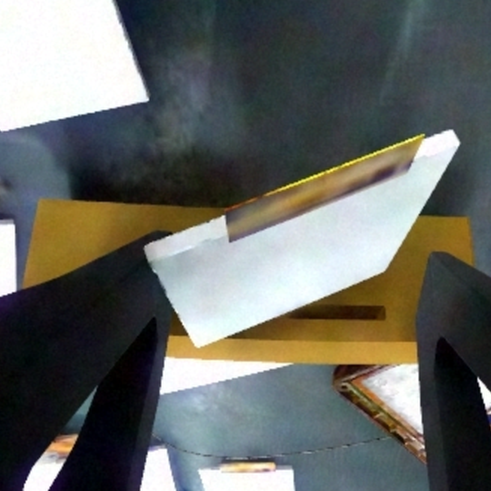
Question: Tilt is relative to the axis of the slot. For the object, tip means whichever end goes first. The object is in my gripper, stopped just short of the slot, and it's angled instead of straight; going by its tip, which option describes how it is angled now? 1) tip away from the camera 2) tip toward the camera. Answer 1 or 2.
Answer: 1
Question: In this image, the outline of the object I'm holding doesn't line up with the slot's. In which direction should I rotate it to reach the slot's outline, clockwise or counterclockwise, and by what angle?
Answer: Clockwise, 24°.
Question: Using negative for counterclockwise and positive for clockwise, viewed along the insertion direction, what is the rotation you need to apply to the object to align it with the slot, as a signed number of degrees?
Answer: +24°
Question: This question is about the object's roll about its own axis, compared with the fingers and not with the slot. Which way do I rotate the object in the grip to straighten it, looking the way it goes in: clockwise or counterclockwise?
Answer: clockwise
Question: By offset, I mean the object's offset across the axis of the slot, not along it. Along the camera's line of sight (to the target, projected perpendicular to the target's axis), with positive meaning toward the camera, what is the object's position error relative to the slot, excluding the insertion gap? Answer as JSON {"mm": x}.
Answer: {"mm": 2}
